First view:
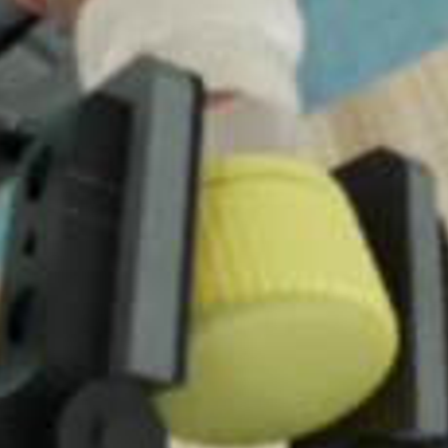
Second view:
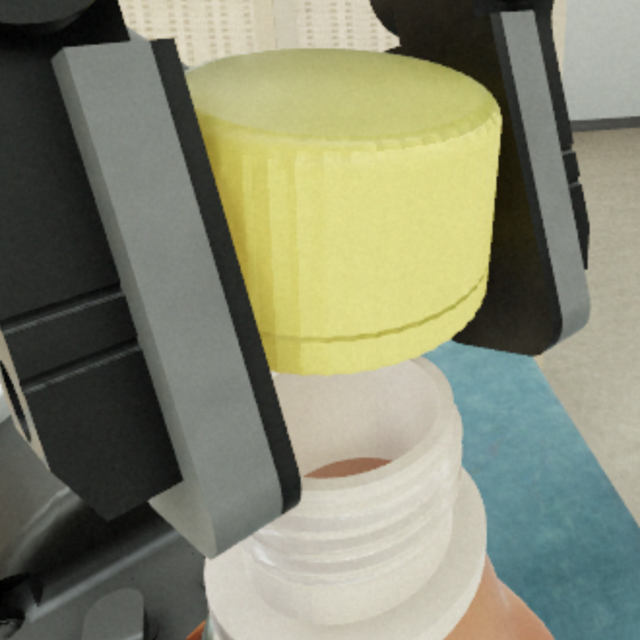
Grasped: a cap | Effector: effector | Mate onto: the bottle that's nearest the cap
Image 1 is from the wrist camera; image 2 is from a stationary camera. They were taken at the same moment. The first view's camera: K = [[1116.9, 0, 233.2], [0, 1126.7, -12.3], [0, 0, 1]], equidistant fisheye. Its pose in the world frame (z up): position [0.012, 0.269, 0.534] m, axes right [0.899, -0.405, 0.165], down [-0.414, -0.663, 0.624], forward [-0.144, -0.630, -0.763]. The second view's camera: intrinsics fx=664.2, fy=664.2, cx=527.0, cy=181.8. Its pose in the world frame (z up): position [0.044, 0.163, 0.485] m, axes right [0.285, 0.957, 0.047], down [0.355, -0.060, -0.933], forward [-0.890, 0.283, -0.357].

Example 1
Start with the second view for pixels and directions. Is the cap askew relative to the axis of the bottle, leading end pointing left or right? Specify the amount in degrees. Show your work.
Leading end at (340, 279)
20 mm back along its center line: (339, 99)
If it were straight, that would be at (328, 94)
The difference has a component of 9.9 px right
At about 11.04 px/mm, that's 9.9 / 11.04 = 0.9 mm
Its tail end leans asin(0.9 / 20) = 3° that way, so its leading end points left
Answer: 3° left
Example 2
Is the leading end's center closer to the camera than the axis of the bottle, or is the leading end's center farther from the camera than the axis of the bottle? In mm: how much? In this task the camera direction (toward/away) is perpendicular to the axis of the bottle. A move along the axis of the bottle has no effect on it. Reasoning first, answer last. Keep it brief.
The second view: leading end at (340, 279), bottle at (344, 405)
The first view: leading end at (230, 242), bottle at (210, 148)
Let g be the gap along the axis, d the offset away from the second view's camera, and s the offset to the right in the second view
s ≈ 0.3 mm
In the second view it looks 12.7 mm out along the axis: 0.78 g + 0.63 d = 12.7
In the first view it looks 0.0 mm across the axis (right is positive): -0.96 d - 0.29 s = 0.0
Solving: g = 16.4 mm, d = -0.1 mm
Answer: 0.1 mm closer
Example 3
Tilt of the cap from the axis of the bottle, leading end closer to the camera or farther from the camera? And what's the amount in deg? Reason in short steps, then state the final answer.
If it were straight, the cap would be seen about 61° from end-on
It's seen about 57° from end-on
Its tail end leans 61 - 57 = 4° closer to the camera, so its leading end points farther from the camera
Answer: 4° farther
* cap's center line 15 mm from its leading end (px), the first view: (258, 336)
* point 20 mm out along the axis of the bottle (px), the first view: (235, 267)
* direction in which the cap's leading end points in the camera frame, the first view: [-0.22, -0.56, 0.80]
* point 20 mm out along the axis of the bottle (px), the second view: (335, 249)
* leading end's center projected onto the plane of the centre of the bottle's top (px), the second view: (347, 405)
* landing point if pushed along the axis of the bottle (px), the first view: (210, 146)
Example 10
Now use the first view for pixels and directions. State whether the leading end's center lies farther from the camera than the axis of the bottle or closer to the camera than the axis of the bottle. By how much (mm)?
0.3 mm closer
